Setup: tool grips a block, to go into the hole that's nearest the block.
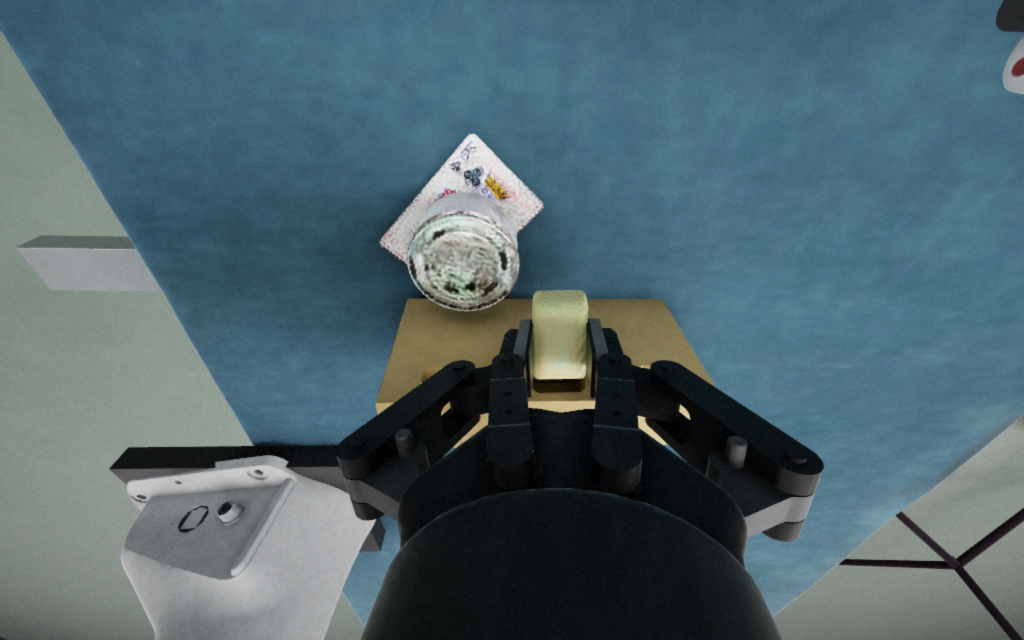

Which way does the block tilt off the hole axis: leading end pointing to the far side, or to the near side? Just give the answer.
near side

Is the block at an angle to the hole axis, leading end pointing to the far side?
no

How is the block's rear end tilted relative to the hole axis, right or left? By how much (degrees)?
left, 8 degrees

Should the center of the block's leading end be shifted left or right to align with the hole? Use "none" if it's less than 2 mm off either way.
none

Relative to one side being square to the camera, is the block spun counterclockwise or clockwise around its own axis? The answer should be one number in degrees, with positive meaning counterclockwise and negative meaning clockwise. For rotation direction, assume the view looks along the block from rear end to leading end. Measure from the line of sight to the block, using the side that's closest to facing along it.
2

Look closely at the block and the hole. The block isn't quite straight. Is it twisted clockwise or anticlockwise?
clockwise

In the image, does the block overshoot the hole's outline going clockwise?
Yes.

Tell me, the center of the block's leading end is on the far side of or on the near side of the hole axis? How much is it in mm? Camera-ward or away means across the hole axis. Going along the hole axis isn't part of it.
0 mm

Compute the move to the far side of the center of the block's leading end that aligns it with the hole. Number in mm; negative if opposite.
0
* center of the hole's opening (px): (558, 378)
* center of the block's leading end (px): (560, 373)
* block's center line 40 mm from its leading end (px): (559, 300)
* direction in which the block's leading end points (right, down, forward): [0.05, 0.92, 0.38]
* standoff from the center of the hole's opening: 4 mm
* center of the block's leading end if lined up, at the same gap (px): (559, 373)
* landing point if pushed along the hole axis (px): (559, 378)
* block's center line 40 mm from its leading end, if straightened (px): (569, 310)
